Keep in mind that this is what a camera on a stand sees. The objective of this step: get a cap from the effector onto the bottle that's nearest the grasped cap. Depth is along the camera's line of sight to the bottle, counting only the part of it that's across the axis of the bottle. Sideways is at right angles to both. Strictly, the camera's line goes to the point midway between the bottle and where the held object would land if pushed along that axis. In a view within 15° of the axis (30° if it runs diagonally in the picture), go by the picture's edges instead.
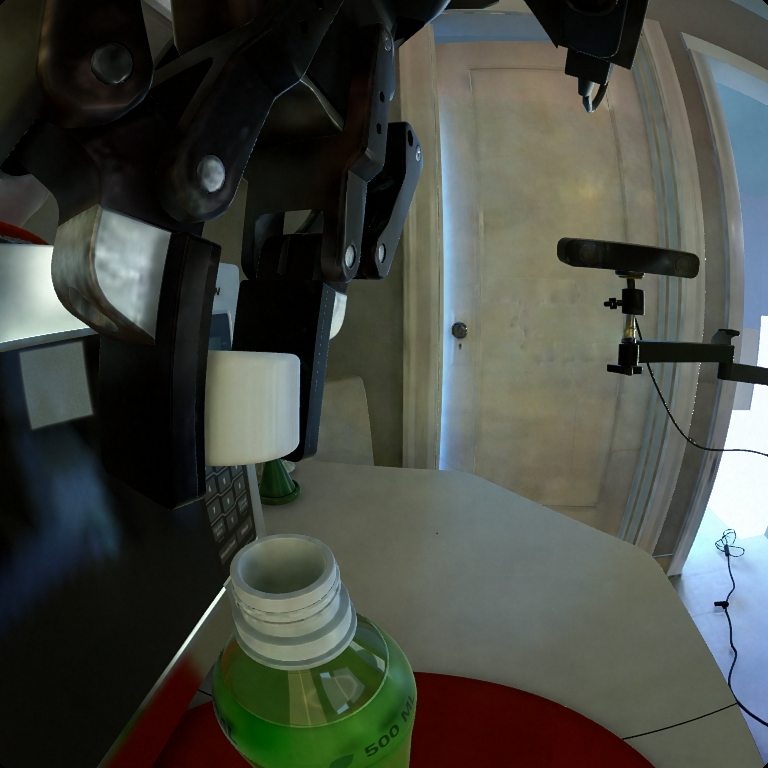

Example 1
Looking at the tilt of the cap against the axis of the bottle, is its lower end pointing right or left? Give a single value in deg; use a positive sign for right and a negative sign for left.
-6.7
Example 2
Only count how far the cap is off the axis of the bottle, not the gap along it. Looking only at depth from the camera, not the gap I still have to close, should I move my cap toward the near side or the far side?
Toward the far side.
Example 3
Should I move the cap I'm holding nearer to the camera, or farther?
I should move it farther.
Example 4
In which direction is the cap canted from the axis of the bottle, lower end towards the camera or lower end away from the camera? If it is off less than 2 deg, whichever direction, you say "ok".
Towards
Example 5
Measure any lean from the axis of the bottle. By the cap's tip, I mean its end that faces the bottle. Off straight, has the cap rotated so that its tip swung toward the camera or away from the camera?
Toward the camera
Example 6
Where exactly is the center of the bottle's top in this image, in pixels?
(281, 562)
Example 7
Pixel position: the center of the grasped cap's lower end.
(220, 445)
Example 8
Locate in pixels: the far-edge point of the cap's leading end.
(221, 430)
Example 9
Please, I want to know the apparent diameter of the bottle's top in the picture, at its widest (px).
107
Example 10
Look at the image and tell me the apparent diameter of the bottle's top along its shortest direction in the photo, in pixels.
66
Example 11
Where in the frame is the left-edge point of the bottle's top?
(229, 571)
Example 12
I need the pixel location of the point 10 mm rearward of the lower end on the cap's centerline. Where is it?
(219, 392)
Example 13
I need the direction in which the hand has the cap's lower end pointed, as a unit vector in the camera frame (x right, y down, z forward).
[-0.04, 1.00, 0.05]
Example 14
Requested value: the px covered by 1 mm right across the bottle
4.2
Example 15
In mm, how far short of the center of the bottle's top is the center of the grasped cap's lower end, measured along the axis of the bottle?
31.8 mm
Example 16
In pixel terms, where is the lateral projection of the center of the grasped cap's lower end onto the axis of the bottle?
(261, 435)
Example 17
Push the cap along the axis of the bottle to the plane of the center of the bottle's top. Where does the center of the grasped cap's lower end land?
(248, 576)
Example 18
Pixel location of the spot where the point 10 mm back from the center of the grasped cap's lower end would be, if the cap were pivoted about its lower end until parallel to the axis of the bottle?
(213, 393)
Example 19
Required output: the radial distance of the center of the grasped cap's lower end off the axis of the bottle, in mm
8.7
